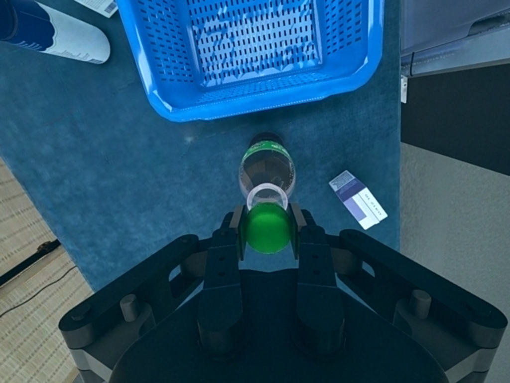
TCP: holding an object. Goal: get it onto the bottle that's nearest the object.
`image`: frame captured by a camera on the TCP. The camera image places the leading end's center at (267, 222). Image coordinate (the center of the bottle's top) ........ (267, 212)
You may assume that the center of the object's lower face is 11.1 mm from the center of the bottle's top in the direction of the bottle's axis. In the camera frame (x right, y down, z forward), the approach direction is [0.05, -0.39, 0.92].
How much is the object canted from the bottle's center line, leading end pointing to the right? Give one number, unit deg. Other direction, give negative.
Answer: -1

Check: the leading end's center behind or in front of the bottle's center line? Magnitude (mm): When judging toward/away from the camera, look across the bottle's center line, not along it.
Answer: 1.6 mm behind
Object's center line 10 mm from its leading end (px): (267, 229)
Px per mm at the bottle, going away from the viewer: 1.2
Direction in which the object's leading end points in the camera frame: [0.03, -0.32, 0.95]
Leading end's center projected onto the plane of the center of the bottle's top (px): (267, 214)
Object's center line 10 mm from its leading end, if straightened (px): (267, 230)
